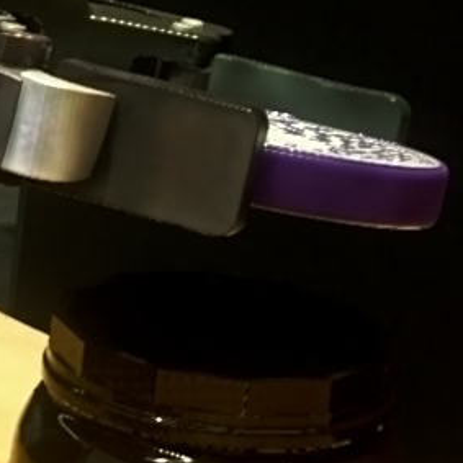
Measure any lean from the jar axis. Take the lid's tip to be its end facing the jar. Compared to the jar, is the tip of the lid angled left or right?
Left.
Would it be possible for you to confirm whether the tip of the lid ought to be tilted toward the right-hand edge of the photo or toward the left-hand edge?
It ought to be tilted toward the right-hand edge.
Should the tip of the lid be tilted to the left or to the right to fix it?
The tip should be tilted to the right.
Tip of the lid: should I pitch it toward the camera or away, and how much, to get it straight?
Away, 9.7°
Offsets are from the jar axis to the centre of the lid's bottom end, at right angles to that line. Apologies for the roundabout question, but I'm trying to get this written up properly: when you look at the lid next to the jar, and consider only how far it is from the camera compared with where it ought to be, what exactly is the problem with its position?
It's too far from the camera
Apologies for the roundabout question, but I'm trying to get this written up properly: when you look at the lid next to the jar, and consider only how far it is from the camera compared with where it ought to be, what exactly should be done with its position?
Move it closer to the camera
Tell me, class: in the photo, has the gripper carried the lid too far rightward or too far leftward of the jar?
It has carried it too far rightward.
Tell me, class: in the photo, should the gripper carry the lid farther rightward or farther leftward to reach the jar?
It should carry it farther leftward.
